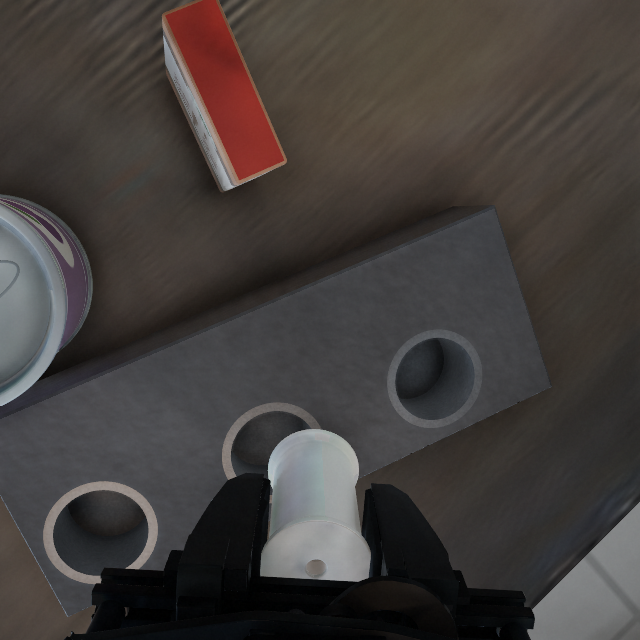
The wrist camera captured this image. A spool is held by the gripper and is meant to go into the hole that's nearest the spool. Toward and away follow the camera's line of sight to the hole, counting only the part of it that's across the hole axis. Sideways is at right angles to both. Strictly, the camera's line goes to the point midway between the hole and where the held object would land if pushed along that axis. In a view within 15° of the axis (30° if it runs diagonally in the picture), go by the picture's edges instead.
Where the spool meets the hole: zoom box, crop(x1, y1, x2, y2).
crop(140, 330, 420, 610)
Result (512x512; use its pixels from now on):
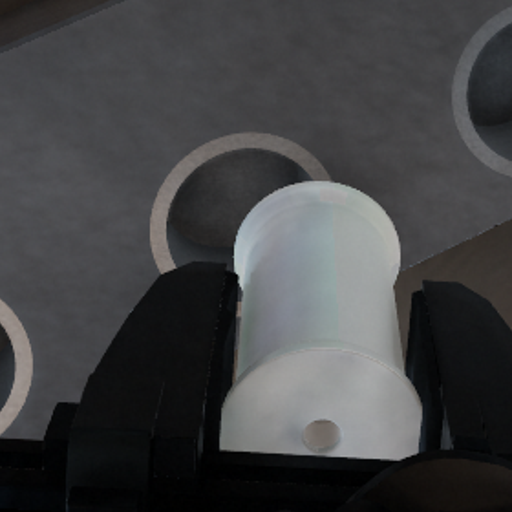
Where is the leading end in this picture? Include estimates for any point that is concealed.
(317, 254)
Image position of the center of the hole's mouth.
(246, 225)
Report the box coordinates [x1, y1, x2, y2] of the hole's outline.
[166, 148, 324, 301]
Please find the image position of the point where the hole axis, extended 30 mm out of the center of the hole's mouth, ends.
(272, 288)
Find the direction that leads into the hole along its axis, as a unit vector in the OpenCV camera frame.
[-0.21, -0.15, 0.96]
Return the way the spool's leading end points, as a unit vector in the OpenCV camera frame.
[-0.03, -0.32, 0.95]
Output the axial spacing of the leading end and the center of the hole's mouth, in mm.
18.7
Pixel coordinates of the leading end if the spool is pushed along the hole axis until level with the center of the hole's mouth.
(297, 218)
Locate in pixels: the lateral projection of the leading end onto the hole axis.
(262, 262)
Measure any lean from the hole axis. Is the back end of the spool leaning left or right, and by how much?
Left, 14°
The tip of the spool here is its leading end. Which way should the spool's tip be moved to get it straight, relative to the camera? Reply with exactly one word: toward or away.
away
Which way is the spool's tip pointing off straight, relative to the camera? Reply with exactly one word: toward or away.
toward
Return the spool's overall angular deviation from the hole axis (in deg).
14
